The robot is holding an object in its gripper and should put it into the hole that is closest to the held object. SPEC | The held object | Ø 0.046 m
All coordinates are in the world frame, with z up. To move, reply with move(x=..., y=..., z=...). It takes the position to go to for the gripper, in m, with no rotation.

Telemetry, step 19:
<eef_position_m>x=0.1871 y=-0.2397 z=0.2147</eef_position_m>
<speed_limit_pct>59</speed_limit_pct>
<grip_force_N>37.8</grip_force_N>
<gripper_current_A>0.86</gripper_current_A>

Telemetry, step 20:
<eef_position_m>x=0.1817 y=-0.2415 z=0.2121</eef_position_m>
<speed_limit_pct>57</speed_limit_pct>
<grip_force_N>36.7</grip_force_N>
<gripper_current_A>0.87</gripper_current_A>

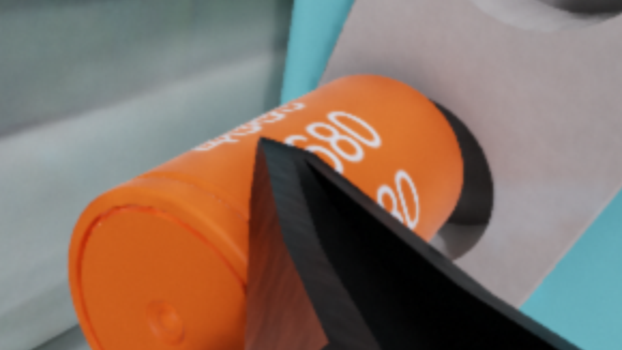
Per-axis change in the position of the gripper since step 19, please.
x=-0.0054 y=-0.0018 z=-0.0026

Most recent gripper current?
0.87 A

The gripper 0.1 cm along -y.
move(x=0.1817, y=-0.2425, z=0.2121)

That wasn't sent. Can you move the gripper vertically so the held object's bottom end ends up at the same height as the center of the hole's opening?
move(x=0.1817, y=-0.2415, z=0.2086)
